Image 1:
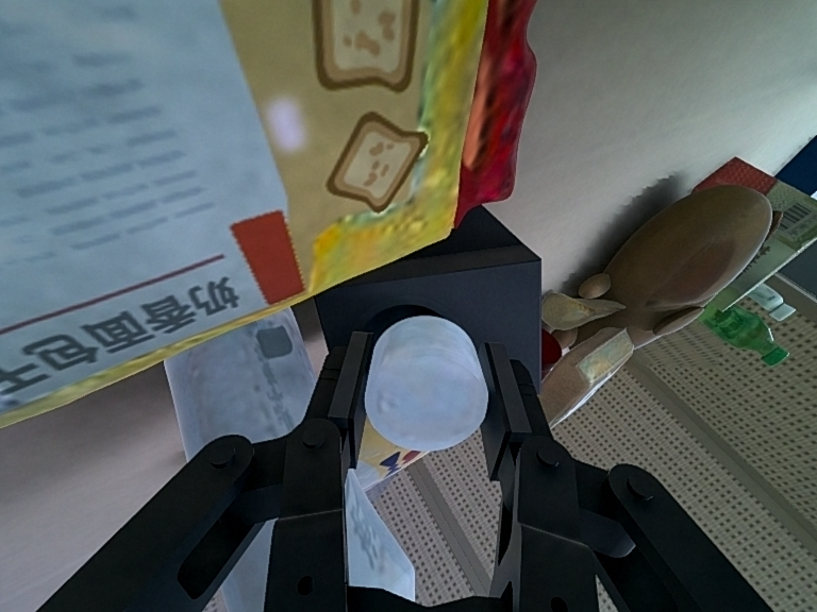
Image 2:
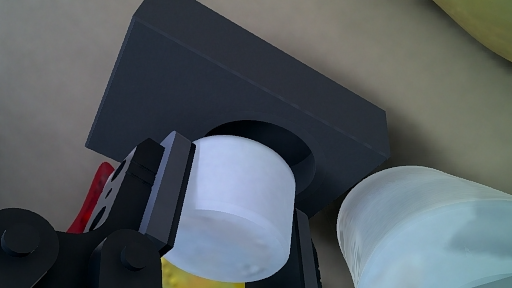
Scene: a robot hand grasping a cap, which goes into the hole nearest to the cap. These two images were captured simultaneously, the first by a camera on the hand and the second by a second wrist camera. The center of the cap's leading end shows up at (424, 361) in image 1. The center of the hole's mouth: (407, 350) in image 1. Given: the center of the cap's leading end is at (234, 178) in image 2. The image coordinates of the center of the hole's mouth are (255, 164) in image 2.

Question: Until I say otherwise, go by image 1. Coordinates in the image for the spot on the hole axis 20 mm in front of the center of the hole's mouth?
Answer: (407, 381)
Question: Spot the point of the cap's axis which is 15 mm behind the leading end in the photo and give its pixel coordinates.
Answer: (425, 386)
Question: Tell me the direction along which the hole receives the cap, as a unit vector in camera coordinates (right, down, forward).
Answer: [0.01, -0.40, 0.92]
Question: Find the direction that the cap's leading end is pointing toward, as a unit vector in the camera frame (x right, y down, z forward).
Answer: [0.01, -0.40, 0.92]
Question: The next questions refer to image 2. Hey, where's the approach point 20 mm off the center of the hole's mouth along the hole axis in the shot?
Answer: (245, 215)
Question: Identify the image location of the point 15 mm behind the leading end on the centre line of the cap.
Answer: (224, 218)
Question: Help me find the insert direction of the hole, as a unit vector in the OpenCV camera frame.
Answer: [0.14, -0.70, 0.70]
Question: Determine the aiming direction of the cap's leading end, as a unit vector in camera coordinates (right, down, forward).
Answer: [0.14, -0.70, 0.70]
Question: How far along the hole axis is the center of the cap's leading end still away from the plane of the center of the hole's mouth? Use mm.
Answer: 8.8 mm
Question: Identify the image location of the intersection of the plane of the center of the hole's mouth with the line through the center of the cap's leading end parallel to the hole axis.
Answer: (239, 157)
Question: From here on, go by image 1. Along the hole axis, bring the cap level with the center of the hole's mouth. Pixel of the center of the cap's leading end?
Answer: (423, 348)
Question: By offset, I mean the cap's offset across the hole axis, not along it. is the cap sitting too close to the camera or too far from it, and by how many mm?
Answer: too close to the camera, 0.7 mm
